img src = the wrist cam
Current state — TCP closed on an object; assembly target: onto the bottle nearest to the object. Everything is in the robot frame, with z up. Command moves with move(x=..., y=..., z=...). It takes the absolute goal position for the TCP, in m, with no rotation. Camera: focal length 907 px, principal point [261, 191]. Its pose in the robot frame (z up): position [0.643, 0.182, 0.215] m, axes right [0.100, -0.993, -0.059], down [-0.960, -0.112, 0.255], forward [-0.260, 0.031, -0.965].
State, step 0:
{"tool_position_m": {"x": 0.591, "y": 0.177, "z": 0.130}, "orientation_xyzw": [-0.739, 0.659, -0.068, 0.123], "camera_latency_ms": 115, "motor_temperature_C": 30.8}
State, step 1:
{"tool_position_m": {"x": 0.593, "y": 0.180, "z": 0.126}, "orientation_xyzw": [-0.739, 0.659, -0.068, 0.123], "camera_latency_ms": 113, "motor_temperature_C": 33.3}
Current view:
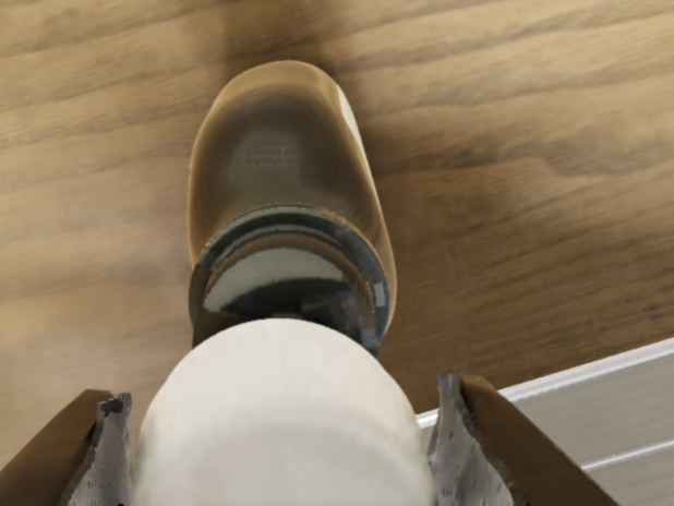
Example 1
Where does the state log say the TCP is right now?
{"x": 0.593, "y": 0.180, "z": 0.126}

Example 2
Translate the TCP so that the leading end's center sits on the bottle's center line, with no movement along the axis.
move(x=0.597, y=0.180, z=0.126)
